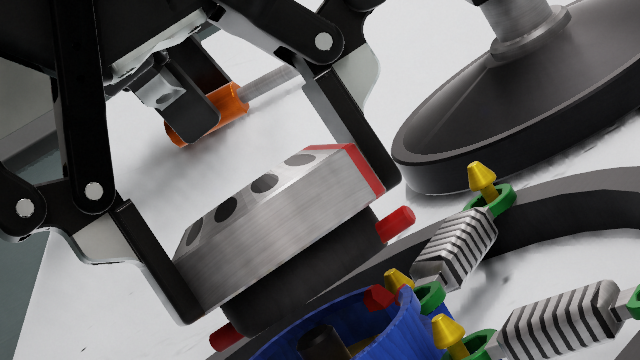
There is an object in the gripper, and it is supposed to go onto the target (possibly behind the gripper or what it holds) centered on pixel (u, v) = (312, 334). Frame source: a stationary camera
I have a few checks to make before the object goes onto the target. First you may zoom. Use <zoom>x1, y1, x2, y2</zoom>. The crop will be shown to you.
<zoom>100, 30, 430, 360</zoom>
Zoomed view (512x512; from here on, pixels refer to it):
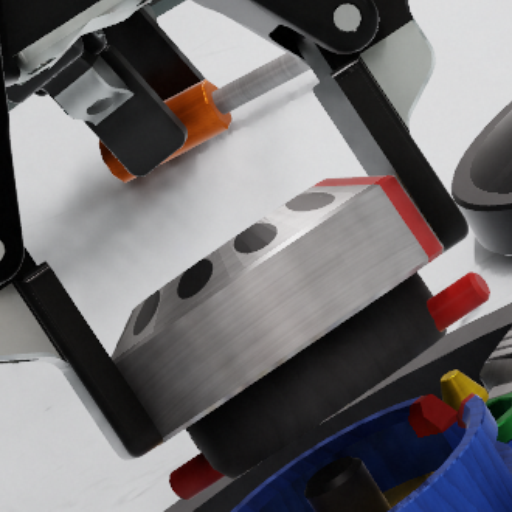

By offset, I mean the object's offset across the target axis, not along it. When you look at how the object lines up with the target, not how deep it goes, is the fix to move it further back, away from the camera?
No

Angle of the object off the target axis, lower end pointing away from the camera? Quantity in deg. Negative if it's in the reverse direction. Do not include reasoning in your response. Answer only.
-15

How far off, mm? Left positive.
-8 mm

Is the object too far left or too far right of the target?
right

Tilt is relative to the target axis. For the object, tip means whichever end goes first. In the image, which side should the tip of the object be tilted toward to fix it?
Left

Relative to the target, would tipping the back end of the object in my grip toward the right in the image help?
Yes
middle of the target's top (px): (329, 472)
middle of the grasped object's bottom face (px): (339, 406)
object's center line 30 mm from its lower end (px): (245, 267)
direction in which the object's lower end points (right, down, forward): [0.56, 0.83, -0.01]
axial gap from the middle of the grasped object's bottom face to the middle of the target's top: 8 mm
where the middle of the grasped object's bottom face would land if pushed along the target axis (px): (363, 444)
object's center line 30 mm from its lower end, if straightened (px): (253, 268)
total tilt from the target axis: 15°
